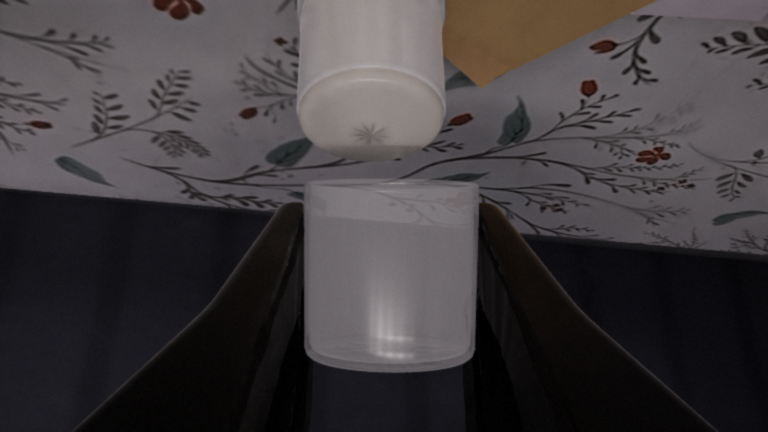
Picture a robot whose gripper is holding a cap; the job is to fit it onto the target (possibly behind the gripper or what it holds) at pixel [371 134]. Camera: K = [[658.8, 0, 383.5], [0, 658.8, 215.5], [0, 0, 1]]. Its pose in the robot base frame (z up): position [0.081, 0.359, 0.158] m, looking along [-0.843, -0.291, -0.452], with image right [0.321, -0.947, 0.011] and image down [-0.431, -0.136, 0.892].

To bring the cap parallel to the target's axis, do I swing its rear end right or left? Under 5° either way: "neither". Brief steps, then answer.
Leading end at (391, 184)
20 mm back along its center line: (389, 318)
If it were straight, that would be at (393, 312)
The difference has a component of 3.1 px left
At about 7.04 px/mm, that's 3.1 / 7.04 = 0.4 mm
Its rear end leans asin(0.4 / 20) = 1° that way, so its leading end points right
So: neither
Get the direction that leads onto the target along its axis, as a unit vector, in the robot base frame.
[0.00, 0.00, -1.00]
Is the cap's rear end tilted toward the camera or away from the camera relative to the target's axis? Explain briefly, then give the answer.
If it were straight, the cap would be seen about 60° from end-on
It's seen about 87° from end-on
Its rear end leans 87 - 60 = 27° away from the camera, so its leading end points toward the camera
So: away
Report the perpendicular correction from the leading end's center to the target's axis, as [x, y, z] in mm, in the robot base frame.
[-0.6, 2.9, 0.0]
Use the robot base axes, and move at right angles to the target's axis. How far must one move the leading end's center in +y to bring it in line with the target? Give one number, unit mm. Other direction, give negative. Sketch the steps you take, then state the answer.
Move right ≈ -3.0 mm, along [0.32, -0.95, 0.00]
Move away from the camera ≈ -0.4 mm, along [-0.95, -0.32, 0.00]
y: -3.0 × -0.95 + -0.4 × -0.32 = 3.0 mm
So: 3.0
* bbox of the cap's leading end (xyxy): [303, 178, 479, 188]
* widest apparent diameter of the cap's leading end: 175 px
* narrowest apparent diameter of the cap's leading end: 10 px
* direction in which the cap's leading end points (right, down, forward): [0.01, -1.00, 0.01]
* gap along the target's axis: 8.6 mm
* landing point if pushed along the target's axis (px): (390, 135)
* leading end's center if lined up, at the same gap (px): (371, 183)
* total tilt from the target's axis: 26°
